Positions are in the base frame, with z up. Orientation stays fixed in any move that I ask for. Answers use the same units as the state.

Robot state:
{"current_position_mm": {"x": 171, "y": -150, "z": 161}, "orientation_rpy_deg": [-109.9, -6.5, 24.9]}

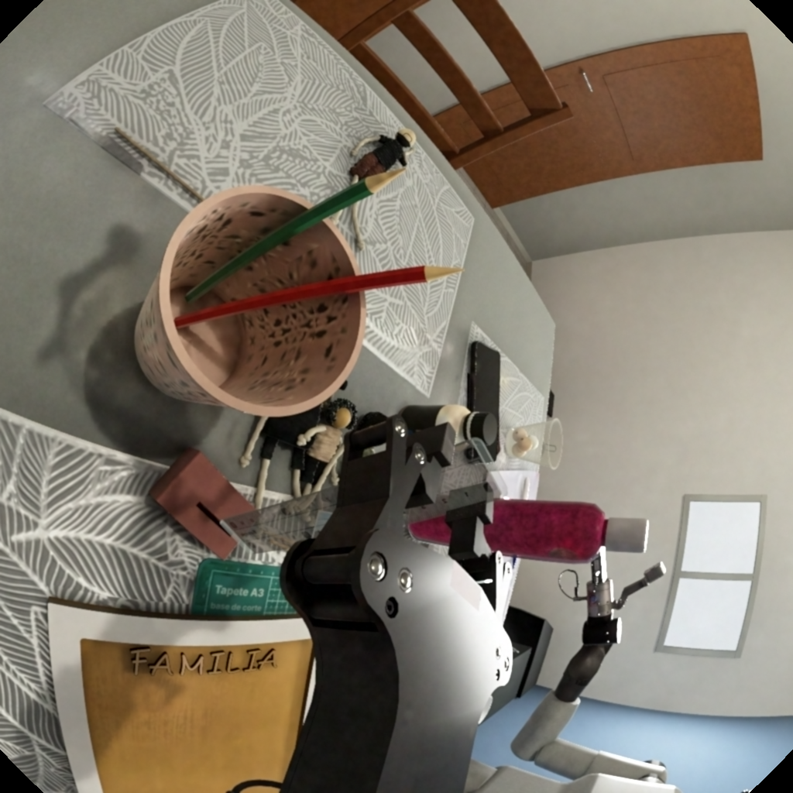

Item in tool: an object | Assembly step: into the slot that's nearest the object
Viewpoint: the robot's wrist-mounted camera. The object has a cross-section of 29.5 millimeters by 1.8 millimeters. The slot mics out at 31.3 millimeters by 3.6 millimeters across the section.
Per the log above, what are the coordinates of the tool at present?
{"x": 171, "y": -150, "z": 161}
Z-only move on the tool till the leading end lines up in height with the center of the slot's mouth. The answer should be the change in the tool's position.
{"x": 0, "y": 0, "z": -3}
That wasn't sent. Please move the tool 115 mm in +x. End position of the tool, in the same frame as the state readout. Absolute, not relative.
{"x": 286, "y": -150, "z": 161}
